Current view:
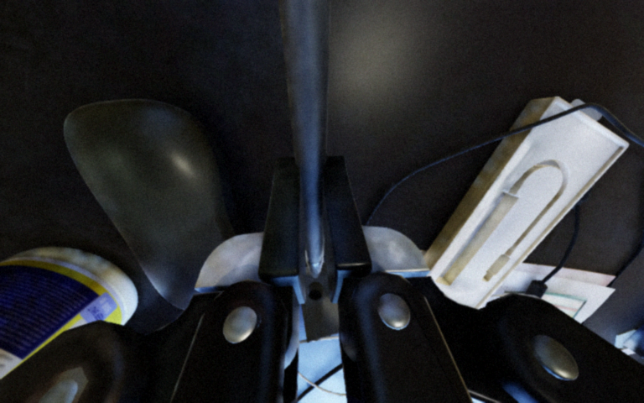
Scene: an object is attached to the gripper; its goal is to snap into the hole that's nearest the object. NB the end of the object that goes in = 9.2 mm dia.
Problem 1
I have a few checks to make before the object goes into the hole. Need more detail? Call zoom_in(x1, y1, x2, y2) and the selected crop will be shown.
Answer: zoom_in(280, 230, 380, 330)
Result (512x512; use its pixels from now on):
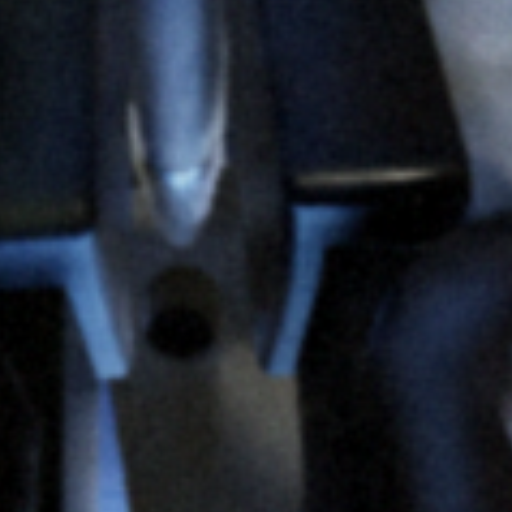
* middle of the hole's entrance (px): (181, 310)
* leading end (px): (180, 228)
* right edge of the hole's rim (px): (224, 310)
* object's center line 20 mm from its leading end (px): (177, 136)
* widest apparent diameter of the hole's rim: 94 px
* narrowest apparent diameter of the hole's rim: 85 px
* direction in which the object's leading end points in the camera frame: [-0.01, 0.72, 0.69]

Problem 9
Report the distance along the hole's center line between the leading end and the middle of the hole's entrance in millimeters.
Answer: Unclear from nearly end-on: roughly 12 to 27 mm. A side view would help.
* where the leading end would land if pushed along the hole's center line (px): (179, 271)
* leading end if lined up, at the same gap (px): (183, 273)
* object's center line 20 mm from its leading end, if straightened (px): (182, 178)

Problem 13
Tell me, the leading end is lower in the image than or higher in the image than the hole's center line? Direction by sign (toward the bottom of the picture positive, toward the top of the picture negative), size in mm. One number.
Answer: -4.7

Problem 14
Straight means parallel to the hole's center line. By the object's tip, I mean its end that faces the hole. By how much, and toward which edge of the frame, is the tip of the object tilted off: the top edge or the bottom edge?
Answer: 12° toward the bottom edge

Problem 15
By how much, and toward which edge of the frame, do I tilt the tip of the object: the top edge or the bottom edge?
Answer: 12° toward the top edge
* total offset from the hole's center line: 4.7 mm
